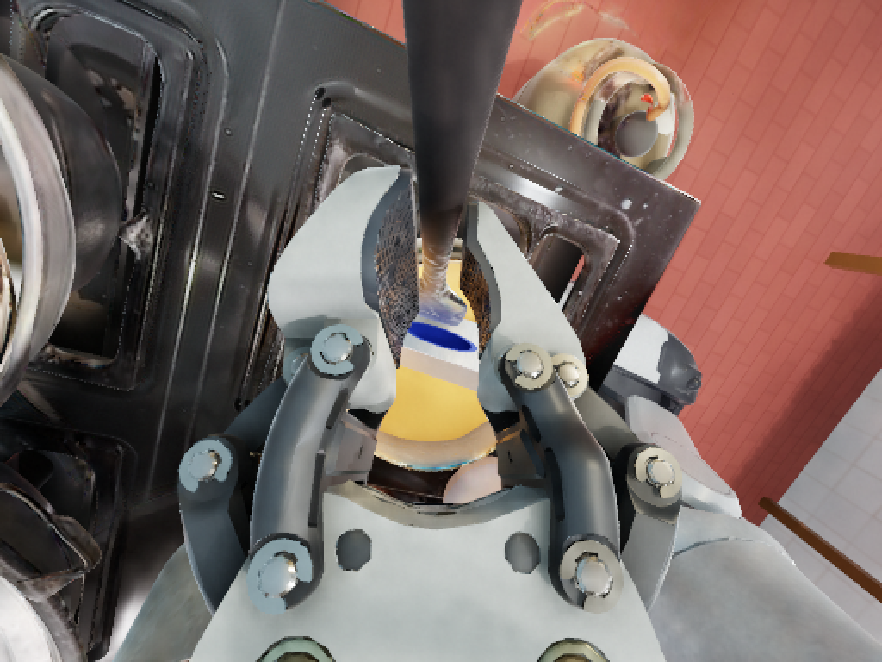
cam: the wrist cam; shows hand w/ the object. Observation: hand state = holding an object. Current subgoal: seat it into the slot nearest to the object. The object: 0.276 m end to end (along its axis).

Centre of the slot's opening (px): (439, 336)
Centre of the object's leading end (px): (430, 319)
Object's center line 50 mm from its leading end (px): (432, 297)
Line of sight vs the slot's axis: 19 deg
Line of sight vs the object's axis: 13 deg
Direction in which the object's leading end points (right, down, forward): [-0.05, 0.20, 0.98]
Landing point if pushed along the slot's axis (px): (430, 320)
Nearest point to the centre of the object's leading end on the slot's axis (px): (439, 335)
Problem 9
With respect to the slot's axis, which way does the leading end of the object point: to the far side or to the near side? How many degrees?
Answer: Far side, 9 deg
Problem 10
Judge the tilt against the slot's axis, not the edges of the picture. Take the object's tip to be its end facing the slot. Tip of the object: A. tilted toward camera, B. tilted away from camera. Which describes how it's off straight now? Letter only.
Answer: B
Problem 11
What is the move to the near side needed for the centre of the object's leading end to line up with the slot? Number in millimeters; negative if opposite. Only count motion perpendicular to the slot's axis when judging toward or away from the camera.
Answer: +10
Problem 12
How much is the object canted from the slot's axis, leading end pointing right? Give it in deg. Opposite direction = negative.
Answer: +1
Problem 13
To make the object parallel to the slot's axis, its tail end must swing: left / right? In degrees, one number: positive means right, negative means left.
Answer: +1
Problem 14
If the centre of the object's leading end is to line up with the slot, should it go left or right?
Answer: Right
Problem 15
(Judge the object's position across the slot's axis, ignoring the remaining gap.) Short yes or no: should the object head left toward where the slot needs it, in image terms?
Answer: No
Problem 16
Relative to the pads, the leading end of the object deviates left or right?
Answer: Left
